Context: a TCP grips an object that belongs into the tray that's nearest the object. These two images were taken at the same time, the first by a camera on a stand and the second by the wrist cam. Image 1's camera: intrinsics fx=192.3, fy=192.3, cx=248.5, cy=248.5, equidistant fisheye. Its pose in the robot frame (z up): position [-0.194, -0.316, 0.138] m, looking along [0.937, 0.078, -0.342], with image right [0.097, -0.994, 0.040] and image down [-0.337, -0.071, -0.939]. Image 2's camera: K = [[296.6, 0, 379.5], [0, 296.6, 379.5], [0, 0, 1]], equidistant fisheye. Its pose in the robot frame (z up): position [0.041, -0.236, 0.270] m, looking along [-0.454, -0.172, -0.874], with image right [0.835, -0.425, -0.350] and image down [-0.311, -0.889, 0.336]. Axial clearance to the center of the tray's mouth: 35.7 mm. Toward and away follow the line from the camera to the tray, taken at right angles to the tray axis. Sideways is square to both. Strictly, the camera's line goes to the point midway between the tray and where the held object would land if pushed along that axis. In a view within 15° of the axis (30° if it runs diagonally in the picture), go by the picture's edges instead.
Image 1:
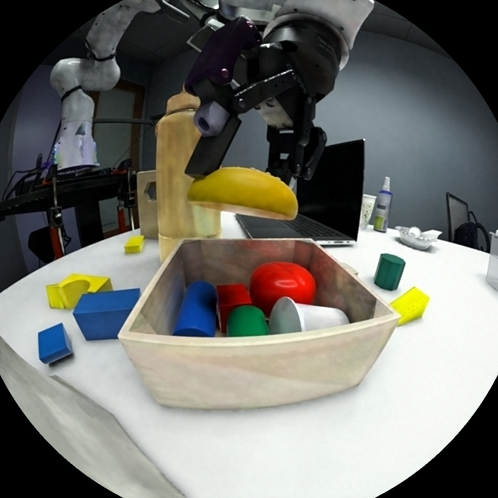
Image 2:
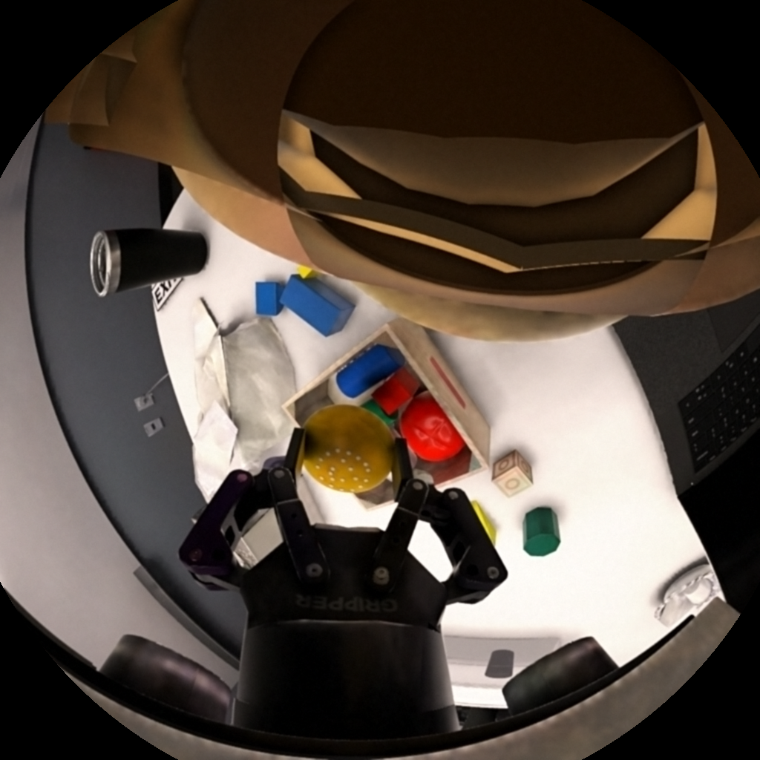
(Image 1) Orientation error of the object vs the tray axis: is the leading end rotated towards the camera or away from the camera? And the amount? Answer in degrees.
Towards, 13°

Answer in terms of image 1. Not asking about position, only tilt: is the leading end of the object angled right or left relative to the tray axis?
Left

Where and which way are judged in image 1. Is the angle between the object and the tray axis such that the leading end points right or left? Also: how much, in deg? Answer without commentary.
Left, 7°

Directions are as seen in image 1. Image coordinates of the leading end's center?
(240, 211)

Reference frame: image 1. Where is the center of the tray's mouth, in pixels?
(259, 267)

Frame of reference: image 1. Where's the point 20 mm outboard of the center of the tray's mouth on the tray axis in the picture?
(261, 237)

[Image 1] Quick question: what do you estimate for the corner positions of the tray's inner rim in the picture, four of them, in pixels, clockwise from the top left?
(184, 239), (309, 240), (393, 313), (128, 331)

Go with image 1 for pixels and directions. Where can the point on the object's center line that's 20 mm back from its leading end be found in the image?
(246, 179)

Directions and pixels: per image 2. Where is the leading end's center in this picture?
(347, 446)

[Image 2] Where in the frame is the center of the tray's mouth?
(375, 436)

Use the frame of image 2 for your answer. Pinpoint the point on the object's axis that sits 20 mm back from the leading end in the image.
(341, 463)

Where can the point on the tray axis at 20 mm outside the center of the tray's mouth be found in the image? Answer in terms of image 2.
(365, 450)

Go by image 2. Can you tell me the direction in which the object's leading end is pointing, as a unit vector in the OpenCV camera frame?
[0.10, -0.34, 0.94]

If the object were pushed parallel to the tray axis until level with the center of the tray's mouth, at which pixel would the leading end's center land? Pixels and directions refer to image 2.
(367, 422)

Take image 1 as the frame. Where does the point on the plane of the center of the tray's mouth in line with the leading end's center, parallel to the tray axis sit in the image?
(239, 265)
